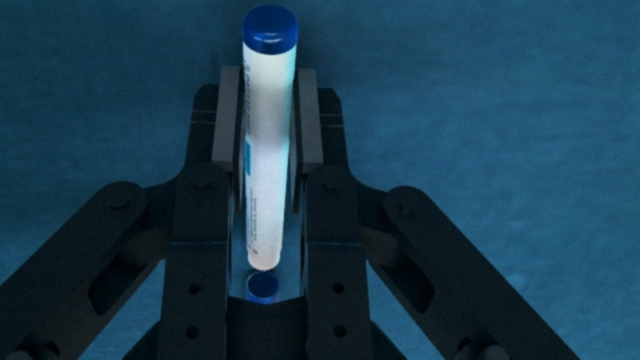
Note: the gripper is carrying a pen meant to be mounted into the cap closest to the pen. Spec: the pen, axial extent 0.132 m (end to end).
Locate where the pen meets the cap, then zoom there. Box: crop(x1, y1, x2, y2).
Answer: crop(210, 220, 310, 320)
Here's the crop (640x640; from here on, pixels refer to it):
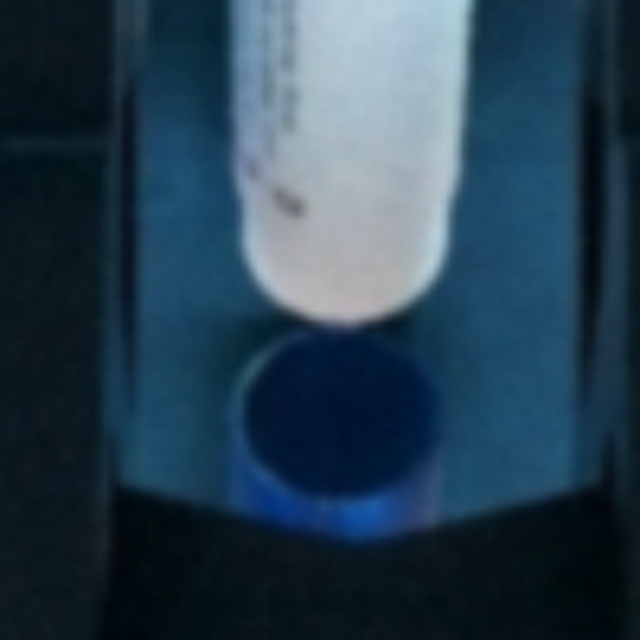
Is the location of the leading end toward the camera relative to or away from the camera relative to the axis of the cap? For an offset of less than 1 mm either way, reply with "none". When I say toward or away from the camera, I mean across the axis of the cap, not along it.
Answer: Toward
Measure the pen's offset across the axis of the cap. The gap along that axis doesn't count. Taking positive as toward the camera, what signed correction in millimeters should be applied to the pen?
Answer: -2.4 mm
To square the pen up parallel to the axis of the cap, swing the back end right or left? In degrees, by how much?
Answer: Right, 0.2°
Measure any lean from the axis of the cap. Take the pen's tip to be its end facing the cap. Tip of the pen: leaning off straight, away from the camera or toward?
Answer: Away
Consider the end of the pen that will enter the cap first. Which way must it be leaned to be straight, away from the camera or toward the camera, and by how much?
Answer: Toward the camera, 6.0°
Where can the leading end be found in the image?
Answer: (342, 321)
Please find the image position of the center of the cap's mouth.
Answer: (338, 412)
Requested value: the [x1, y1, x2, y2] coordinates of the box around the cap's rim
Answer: [241, 332, 434, 496]
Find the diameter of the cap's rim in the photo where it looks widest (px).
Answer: 195 px
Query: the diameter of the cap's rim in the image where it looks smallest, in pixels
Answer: 164 px
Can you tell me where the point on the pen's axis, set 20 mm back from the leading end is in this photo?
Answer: (347, 169)
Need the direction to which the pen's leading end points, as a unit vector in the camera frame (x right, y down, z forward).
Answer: [-0.09, 0.61, 0.79]
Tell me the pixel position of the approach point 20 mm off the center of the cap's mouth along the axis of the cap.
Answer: (343, 246)
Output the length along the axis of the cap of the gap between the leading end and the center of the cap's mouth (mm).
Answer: 14.7 mm
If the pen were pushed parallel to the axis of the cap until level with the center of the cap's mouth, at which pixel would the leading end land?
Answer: (339, 441)
